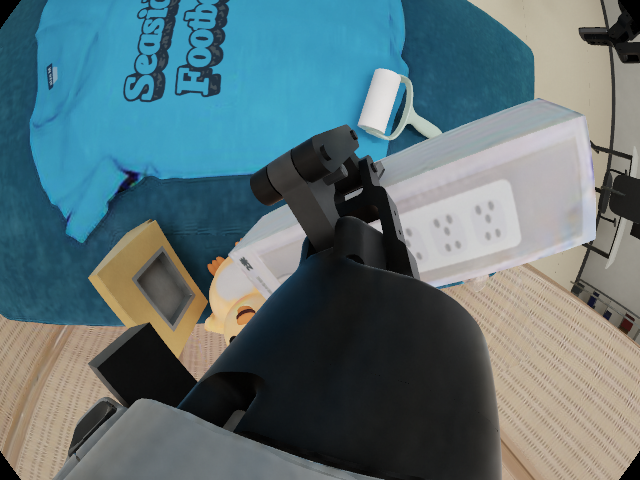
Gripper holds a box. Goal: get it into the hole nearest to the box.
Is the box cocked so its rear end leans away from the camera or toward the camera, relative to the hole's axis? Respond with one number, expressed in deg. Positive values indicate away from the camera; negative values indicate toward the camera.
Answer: -20
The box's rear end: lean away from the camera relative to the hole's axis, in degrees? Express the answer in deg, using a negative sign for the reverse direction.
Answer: -20
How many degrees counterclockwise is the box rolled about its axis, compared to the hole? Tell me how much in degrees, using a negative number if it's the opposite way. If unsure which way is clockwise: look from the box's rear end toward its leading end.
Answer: 0
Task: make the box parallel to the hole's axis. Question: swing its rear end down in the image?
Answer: Yes
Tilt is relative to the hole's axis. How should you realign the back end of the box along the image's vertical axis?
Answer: Tilt it down
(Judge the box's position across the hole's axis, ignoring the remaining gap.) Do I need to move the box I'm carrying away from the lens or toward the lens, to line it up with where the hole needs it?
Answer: I need to move it away from the lens.
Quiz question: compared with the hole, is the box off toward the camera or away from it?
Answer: Toward it
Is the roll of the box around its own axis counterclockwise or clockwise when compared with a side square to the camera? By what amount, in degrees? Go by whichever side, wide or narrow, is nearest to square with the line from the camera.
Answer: 28° counterclockwise
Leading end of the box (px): (270, 265)
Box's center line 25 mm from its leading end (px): (288, 259)
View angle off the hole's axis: 42°
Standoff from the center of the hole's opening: 169 mm
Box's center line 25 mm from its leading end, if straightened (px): (293, 259)
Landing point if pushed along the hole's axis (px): (159, 290)
